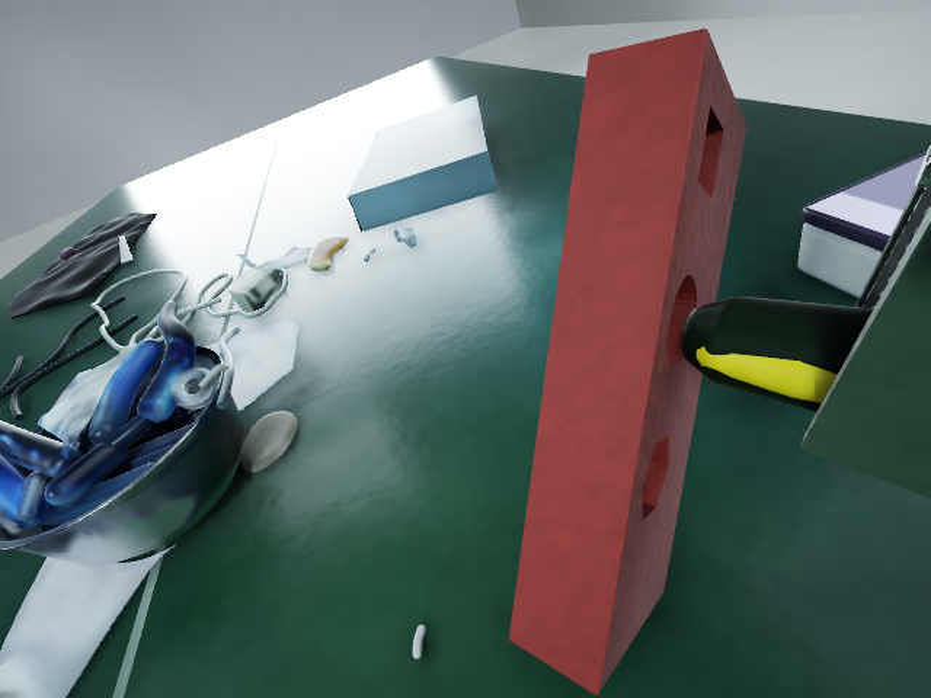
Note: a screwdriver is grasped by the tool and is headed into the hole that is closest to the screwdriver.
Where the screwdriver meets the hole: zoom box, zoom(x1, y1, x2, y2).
zoom(590, 210, 870, 490)
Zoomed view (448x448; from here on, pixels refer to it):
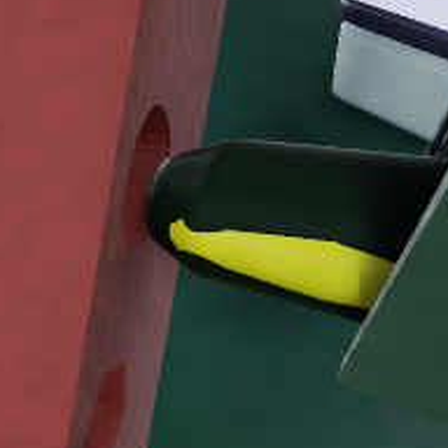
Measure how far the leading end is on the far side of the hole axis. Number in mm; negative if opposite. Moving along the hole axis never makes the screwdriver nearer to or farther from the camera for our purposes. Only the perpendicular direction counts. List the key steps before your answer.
Leading end at (153, 196), hole at (147, 180)
Gap along the axis ≈ 1.1 mm
Pushed straight in, it lands at (146, 195)
Its miss has a component of 2.0 px to the far side
Scale that way ≈ 1.45 px/mm
Offset = 2.0 / 1.45 = 1.4 mm
So: 1.4
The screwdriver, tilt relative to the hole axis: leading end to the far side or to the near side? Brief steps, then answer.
If it were straight, the screwdriver would be seen about 78° from end-on
It's seen about 72° from end-on
Its back end leans 78 - 72 = 6° to the near side, so its leading end points to the far side
So: Far side
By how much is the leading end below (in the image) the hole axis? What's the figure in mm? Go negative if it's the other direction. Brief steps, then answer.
Leading end at (153, 196), hole at (147, 180)
Gap along the axis ≈ 1.1 mm
Pushed straight in, it lands at (146, 195)
Its miss has a component of 15.0 px toward the bottom of the picture
Scale that way ≈ 5.88 px/mm
Offset = 15.0 / 5.88 = 2.6 mm
So: 2.6
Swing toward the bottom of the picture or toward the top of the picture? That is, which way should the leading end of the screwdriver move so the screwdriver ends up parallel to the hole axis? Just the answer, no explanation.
Down
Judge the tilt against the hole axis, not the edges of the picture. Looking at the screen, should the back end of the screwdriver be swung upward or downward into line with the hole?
upward
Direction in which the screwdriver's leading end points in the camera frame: [-0.71, -0.22, 0.66]
